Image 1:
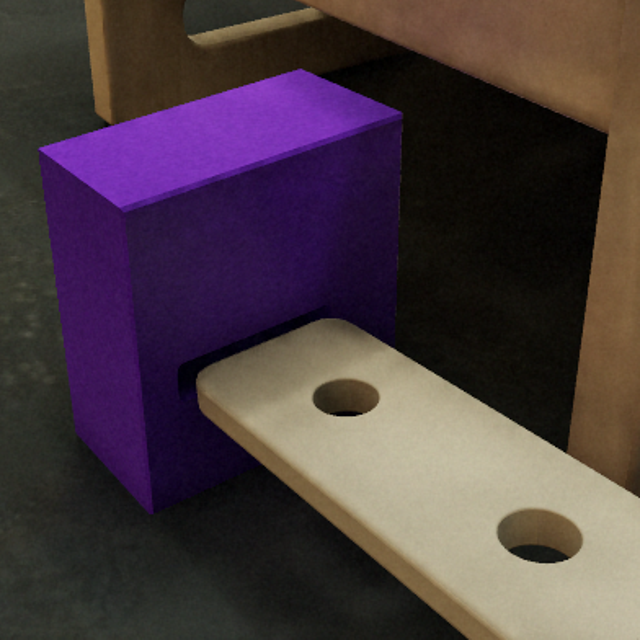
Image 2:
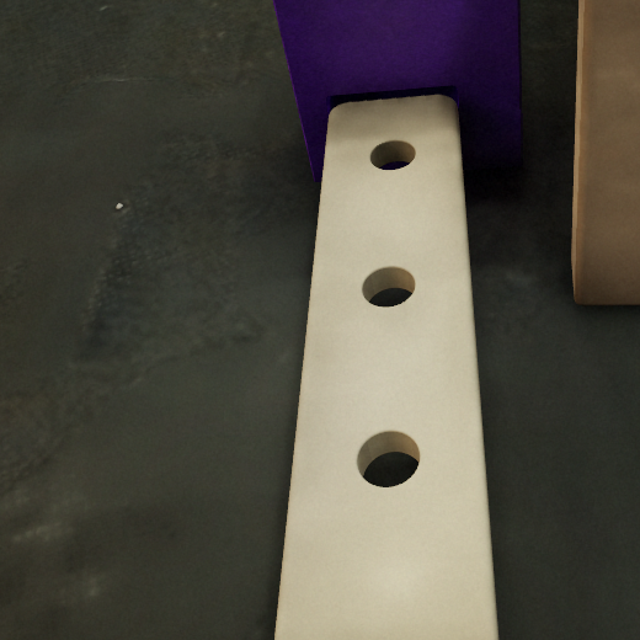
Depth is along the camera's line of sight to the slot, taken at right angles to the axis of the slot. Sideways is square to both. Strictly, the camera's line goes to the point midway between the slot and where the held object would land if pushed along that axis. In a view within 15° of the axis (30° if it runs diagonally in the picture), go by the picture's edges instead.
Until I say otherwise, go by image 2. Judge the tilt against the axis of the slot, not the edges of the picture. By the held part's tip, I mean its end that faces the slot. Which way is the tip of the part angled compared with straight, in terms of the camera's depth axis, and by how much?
Away from the camera, 3°
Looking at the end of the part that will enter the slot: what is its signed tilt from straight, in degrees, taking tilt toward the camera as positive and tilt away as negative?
-3°
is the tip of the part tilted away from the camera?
yes
